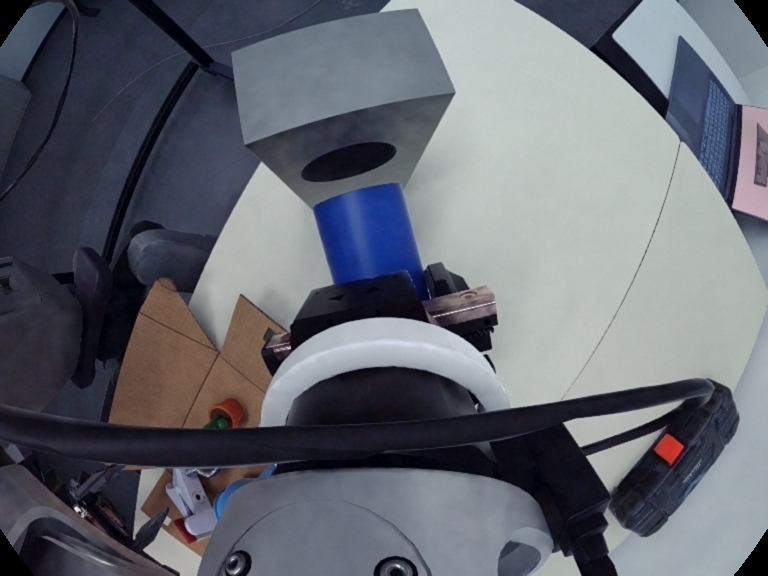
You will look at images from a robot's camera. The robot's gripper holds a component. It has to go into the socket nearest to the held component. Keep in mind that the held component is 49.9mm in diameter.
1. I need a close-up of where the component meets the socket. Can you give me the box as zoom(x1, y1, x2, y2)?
zoom(260, 120, 450, 310)
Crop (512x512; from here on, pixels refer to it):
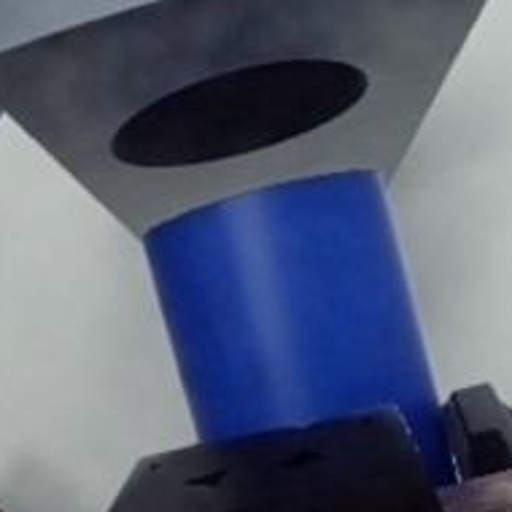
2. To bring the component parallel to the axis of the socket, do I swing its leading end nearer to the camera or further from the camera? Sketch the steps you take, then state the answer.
If it were straight, the component would be seen about 78° from end-on
It's seen about 83° from end-on
Its tail end leans 83 - 78 = 5° further from the camera, so its leading end points nearer to the camera
Answer: Further
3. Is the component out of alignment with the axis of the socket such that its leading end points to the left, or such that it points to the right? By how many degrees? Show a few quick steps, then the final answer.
Leading end at [260, 205]
30 mm back along its center line: [298, 347]
If it were straight, that would be at [300, 347]
The difference has a component of 1.6 px to the left
At about 4.96 px/mm, that's 1.6 / 4.96 = 0.3 mm
Its tail end leans asin(0.3 / 30) = 1° that way, so its leading end points to the right
Answer: Right, 1°
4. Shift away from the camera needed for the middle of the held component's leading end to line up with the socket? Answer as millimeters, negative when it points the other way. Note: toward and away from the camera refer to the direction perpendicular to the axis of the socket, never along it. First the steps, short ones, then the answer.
Leading end at [260, 205], socket at [240, 118]
Gap along the axis ≈ 17.9 mm
Pushed straight in, it lands at [238, 125]
Its miss has a component of 6.8 px further from the camera
Scale that way ≈ 1.49 px/mm
Offset = 6.8 / 1.49 = 4.6 mm
Answer: -4.6
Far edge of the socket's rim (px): [249, 152]
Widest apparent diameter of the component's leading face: 248 px
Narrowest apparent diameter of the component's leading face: 30 px
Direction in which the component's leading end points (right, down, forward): [-0.25, -0.95, -0.18]
